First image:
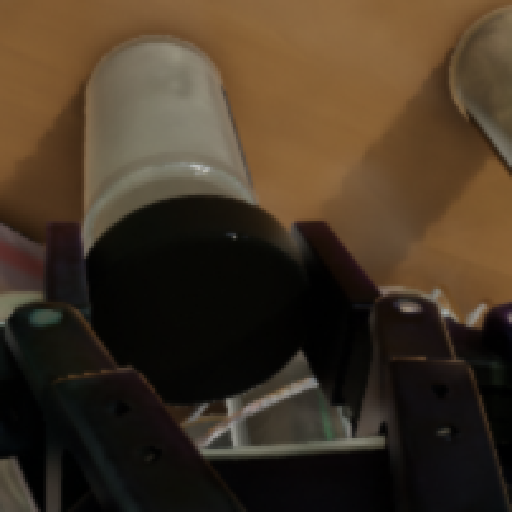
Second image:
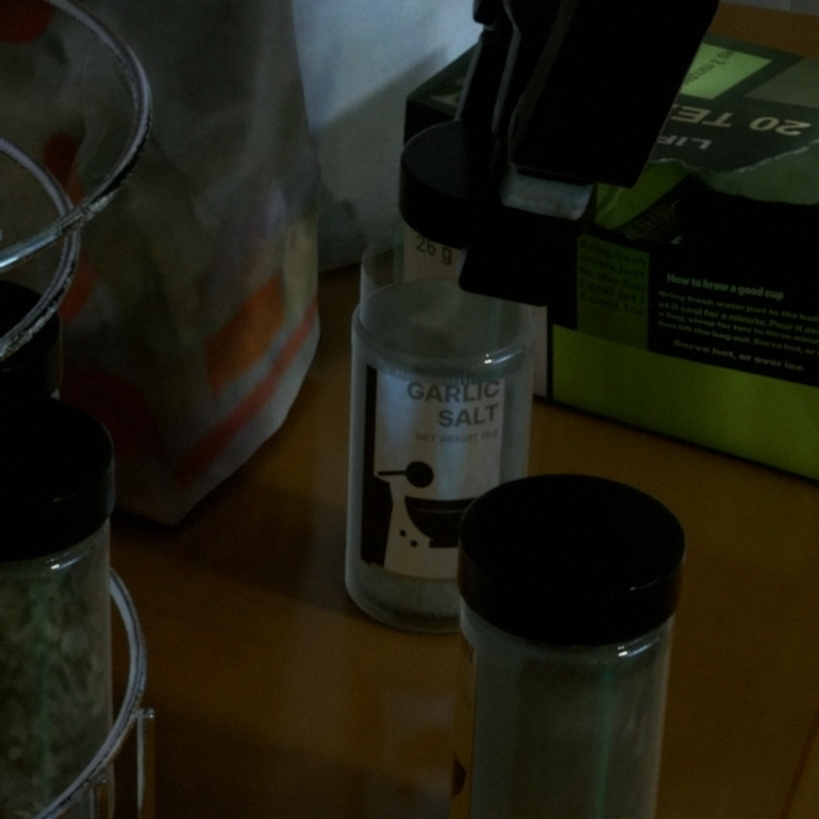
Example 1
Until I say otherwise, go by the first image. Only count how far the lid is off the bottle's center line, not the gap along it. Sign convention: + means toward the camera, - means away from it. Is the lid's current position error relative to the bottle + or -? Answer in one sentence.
The error is +.
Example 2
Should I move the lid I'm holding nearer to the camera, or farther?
I should move it farther.
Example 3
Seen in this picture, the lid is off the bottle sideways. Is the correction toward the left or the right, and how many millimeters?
Toward the left, 2.2 mm
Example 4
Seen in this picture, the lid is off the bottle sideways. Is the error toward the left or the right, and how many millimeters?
Toward the right, 2.2 mm
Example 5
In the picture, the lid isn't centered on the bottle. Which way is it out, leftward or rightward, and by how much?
Rightward, 2.2 mm
